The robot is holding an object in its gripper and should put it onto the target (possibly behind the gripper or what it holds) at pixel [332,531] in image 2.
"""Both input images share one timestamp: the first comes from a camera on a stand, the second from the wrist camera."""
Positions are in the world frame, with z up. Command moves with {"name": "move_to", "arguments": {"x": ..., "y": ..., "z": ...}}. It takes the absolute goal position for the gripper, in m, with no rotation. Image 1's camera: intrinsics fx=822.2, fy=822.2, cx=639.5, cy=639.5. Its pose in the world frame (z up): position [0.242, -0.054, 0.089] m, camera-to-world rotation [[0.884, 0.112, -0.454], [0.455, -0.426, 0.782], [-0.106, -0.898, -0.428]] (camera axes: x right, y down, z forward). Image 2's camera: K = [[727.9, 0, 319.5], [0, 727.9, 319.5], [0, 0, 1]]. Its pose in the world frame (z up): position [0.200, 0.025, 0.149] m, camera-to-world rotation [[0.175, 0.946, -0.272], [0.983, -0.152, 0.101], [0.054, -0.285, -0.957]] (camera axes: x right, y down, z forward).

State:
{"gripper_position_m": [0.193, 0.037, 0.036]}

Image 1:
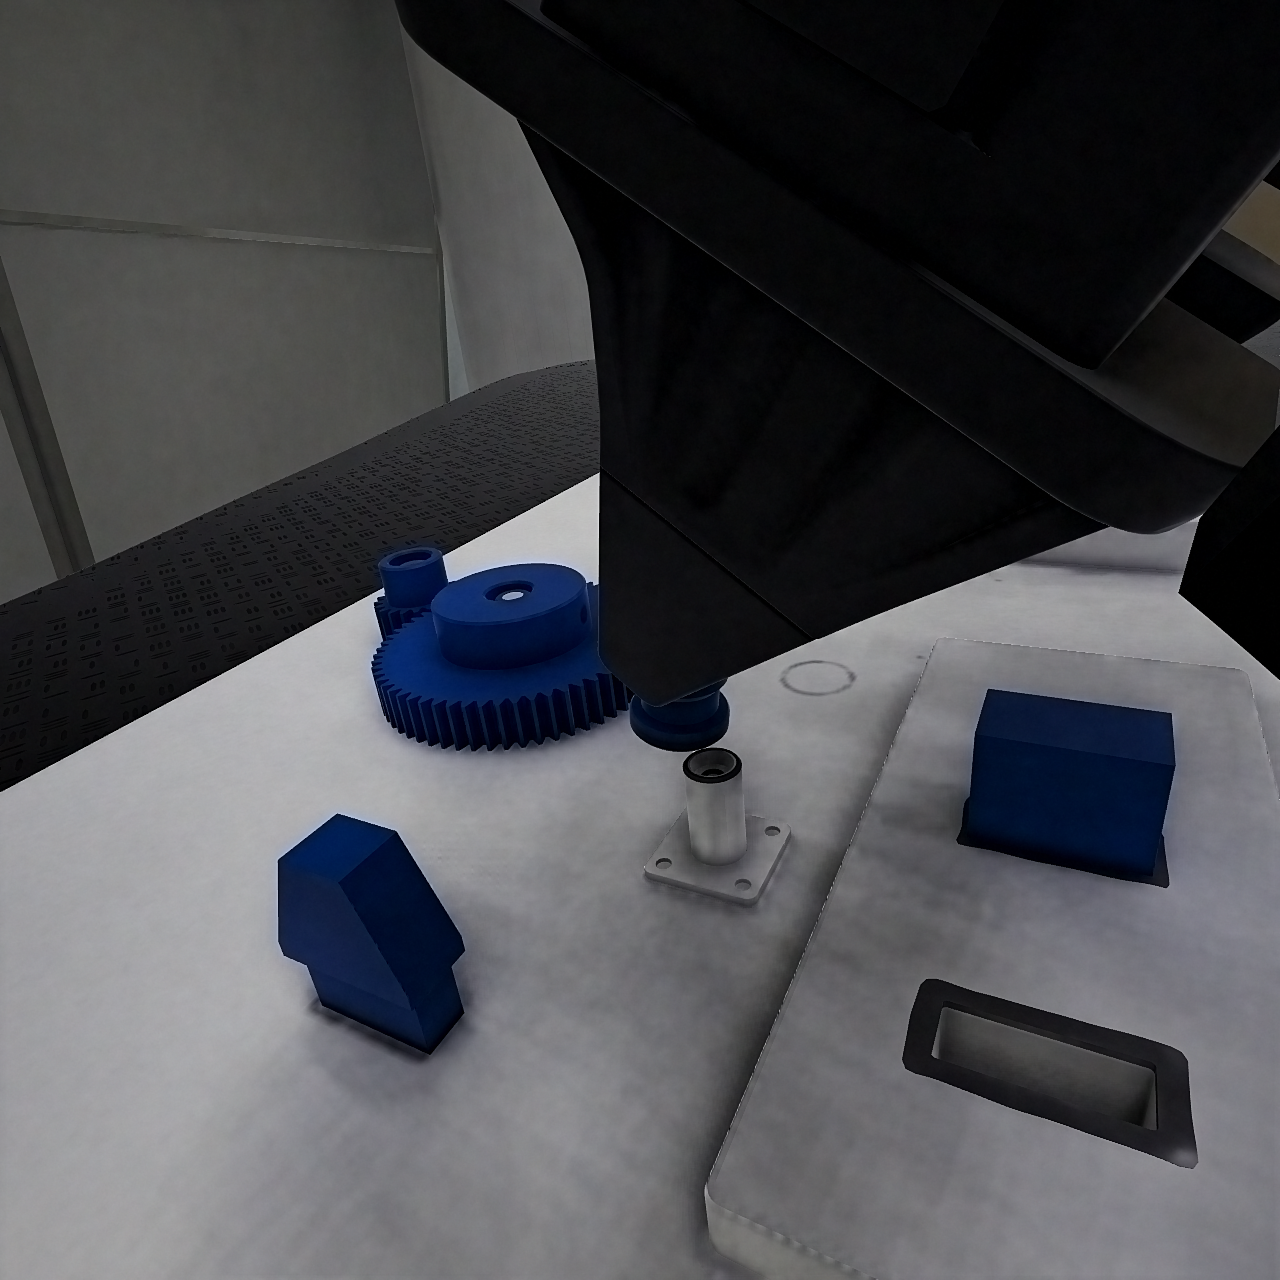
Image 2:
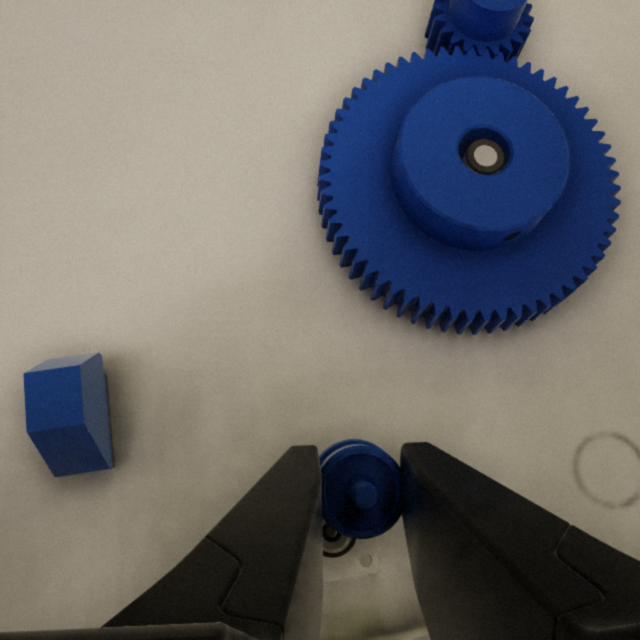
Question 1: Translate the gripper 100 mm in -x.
{"name": "move_to", "arguments": {"x": 0.093, "y": 0.037, "z": 0.036}}
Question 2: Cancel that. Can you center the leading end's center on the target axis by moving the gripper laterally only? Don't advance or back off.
{"name": "move_to", "arguments": {"x": 0.200, "y": 0.032, "z": 0.036}}
